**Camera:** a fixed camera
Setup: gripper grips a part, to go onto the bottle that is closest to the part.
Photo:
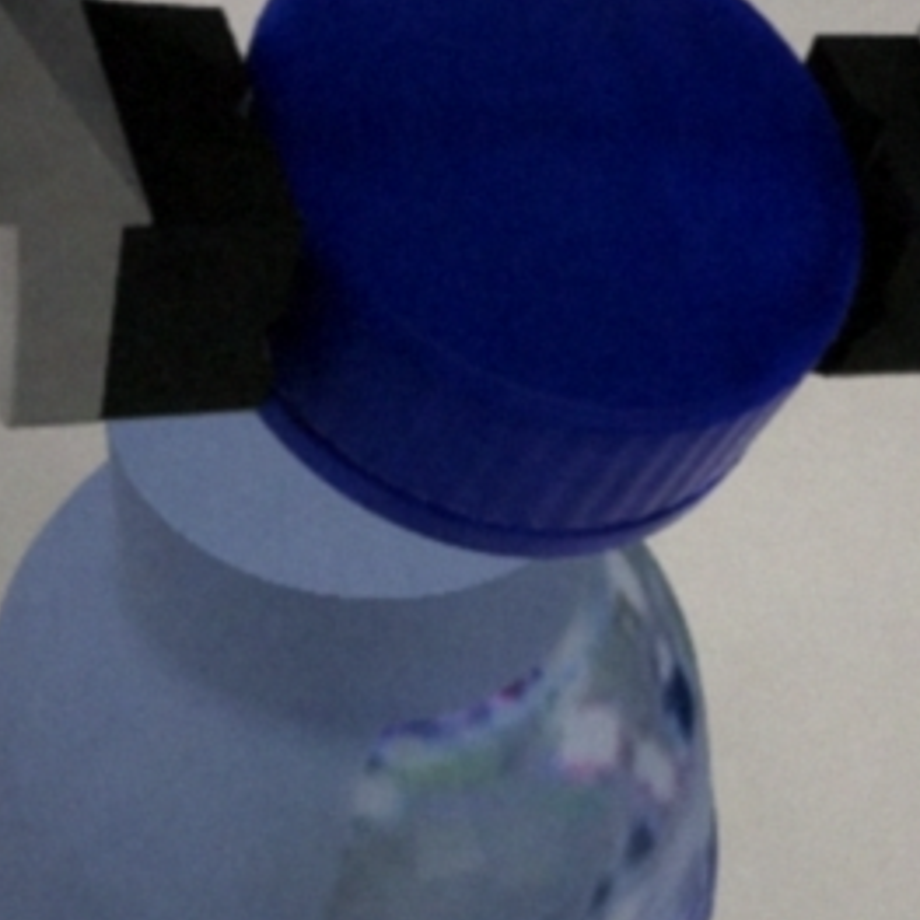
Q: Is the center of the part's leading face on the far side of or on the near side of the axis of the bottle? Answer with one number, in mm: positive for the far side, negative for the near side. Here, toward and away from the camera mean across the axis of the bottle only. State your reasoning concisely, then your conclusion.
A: Bottom at (493, 295), bottle at (364, 398)
Gap along the axis ≈ 5.4 mm
Pushed straight on, it lands at (488, 347)
Its miss has a component of 61.9 px to the far side
Scale that way ≈ 10.87 px/mm
Offset = 61.9 / 10.87 = 5.7 mm
So: 5.7
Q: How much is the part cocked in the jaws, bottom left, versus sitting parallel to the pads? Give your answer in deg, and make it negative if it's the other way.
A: -1
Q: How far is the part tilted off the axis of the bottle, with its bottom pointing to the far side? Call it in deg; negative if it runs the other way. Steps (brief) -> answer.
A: Bottom at (493, 295)
10 mm back along its center line: (537, 212)
If it were straight, that would be at (505, 187)
The difference has a component of 16.9 px to the near side
At about 11.07 px/mm, that's 16.9 / 11.07 = 1.5 mm
Its back end leans asin(1.5 / 10) = 9° that way, so its bottom points to the far side
So: 9
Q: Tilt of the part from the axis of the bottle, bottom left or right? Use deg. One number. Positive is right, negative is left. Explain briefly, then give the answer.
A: Bottom at (493, 295)
10 mm back along its center line: (537, 212)
If it were straight, that would be at (505, 187)
The difference has a component of 34.2 px right
At about 15.61 px/mm, that's 34.2 / 15.61 = 2.2 mm
Its back end leans asin(2.2 / 10) = 13° that way, so its bottom points left
So: -13
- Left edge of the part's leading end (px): (193, 225)
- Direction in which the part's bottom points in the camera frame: [-0.40, 0.35, 0.85]
